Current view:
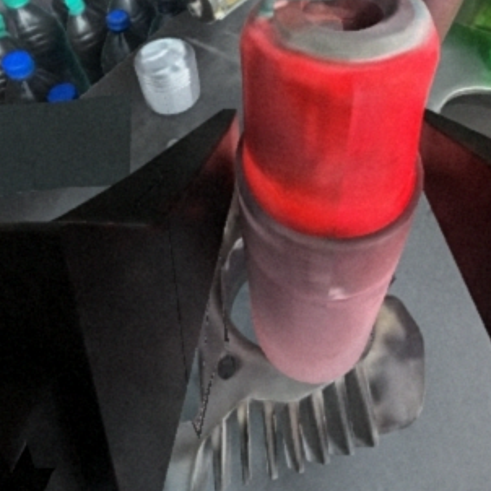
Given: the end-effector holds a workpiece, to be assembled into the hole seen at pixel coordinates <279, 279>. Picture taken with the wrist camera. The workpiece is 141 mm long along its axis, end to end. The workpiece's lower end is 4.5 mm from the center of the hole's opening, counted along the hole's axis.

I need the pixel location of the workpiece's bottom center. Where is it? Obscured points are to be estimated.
(310, 308)
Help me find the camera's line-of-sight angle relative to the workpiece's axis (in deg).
20 degrees
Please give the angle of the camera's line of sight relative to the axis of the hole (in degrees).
15 degrees
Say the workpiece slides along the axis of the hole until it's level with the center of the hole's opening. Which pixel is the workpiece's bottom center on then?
(309, 311)
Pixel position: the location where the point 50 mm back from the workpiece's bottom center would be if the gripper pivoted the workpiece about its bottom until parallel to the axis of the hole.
(326, 268)
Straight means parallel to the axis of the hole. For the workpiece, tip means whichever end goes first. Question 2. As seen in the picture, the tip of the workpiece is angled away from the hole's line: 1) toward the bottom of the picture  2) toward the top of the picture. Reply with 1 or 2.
1
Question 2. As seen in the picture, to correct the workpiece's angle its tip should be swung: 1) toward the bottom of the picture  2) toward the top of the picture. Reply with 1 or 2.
2
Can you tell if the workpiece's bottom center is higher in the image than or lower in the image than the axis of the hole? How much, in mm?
lower, 11.3 mm
